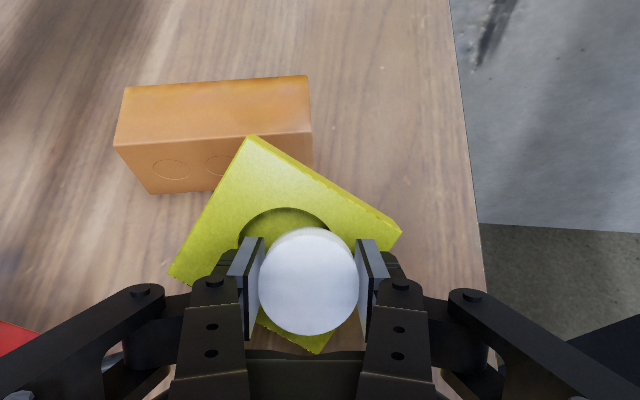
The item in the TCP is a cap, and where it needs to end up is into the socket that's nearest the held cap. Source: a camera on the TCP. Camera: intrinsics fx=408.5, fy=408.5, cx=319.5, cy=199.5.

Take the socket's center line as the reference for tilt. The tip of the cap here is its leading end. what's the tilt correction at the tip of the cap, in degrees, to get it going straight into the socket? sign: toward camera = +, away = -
+6°

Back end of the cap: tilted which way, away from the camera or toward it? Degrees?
Toward the camera, 6°

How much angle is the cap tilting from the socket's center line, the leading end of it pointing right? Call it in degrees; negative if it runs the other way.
1

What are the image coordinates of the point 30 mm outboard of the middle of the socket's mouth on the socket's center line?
(281, 290)

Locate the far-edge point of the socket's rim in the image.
(283, 307)

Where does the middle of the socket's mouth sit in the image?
(286, 258)

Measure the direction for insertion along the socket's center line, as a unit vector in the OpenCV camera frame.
[-0.03, -0.21, 0.98]

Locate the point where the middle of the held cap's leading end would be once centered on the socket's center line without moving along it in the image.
(285, 262)

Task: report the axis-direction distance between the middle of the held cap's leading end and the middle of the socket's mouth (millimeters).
4.0

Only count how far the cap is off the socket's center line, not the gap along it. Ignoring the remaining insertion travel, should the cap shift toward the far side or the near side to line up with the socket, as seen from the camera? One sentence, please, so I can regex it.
It should shift toward the near side.

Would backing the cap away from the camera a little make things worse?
Yes

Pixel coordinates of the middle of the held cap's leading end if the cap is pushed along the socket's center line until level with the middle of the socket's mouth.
(309, 268)

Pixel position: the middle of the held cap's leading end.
(309, 271)

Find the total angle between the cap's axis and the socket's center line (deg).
6
